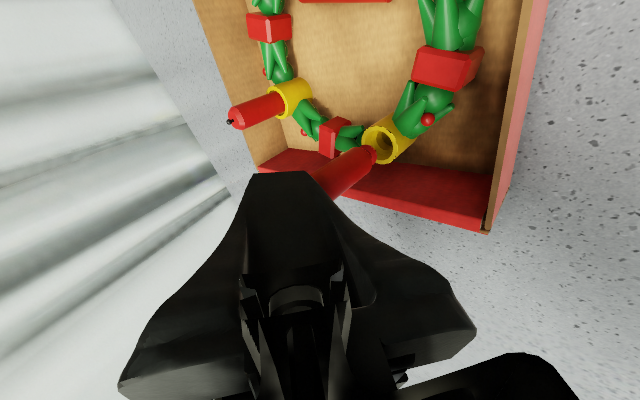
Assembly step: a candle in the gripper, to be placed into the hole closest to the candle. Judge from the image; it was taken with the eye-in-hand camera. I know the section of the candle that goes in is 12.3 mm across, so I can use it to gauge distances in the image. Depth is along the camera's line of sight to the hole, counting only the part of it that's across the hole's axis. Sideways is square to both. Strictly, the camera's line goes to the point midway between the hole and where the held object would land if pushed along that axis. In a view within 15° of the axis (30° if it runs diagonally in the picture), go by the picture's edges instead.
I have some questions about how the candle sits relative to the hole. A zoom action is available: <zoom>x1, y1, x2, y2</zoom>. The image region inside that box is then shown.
<zoom>320, 110, 420, 210</zoom>
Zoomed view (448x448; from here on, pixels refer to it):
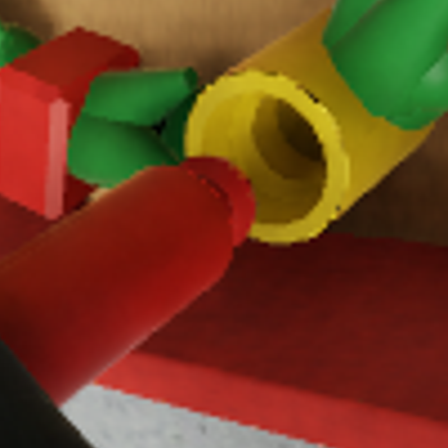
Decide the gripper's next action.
Tilt the candle's tail end 4 degrees away from the camera, pivoting on its leading end. Then guide it straight in.
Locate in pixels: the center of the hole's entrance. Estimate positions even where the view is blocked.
(261, 160)
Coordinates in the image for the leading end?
(217, 197)
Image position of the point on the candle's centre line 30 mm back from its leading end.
(76, 299)
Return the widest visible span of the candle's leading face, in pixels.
97 px
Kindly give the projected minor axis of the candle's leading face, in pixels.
79 px
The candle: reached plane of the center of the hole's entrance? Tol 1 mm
no
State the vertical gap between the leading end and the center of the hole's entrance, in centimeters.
1.15 cm
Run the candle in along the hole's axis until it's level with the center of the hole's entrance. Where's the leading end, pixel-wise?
(265, 161)
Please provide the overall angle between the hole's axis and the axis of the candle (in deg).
4 degrees
